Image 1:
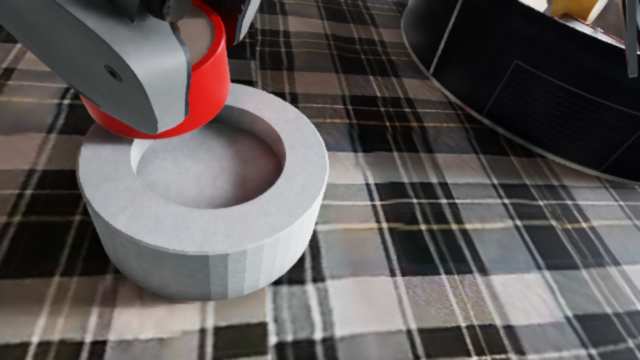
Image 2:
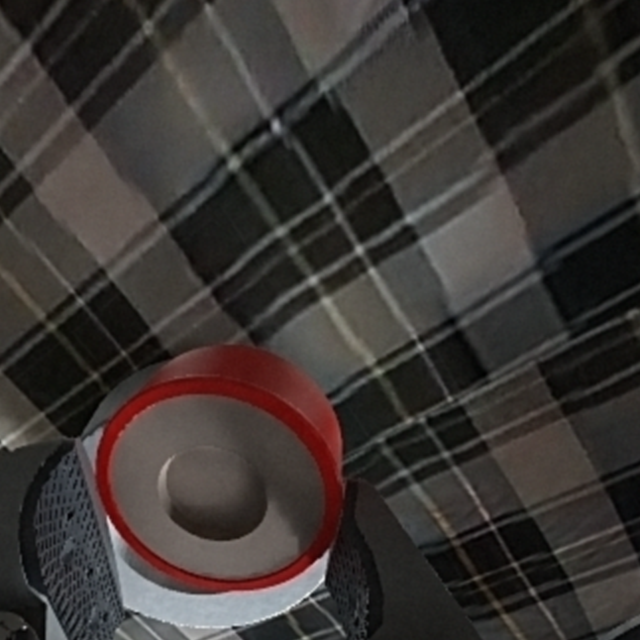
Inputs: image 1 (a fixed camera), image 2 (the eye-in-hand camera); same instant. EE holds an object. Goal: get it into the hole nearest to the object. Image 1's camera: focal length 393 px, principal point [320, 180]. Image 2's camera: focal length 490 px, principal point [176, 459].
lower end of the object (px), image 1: [161, 89]
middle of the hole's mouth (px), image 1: [212, 149]
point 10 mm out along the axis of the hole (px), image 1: [211, 128]
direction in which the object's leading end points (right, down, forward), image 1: [-0.08, 0.57, 0.82]
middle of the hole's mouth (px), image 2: [194, 530]
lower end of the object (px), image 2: [232, 444]
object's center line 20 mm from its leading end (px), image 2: [215, 486]
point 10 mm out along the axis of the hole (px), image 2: [191, 553]
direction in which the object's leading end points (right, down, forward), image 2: [0.28, -0.48, 0.83]
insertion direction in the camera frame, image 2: [0.13, -0.51, 0.85]
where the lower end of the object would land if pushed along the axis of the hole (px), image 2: [232, 436]
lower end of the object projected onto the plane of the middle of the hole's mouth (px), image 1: [162, 99]
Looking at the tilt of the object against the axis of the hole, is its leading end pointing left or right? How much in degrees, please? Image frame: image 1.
right, 7°
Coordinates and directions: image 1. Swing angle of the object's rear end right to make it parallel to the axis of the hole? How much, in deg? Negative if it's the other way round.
7
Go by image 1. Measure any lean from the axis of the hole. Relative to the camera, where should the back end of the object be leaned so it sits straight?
Away from the camera
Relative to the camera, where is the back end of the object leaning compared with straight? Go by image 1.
Toward the camera
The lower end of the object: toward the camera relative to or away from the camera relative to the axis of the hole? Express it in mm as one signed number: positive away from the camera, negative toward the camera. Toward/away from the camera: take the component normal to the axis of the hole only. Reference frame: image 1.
29.6
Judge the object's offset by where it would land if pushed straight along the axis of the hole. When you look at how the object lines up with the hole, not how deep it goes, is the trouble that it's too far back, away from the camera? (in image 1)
Yes
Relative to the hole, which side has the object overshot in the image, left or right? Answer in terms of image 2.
Right
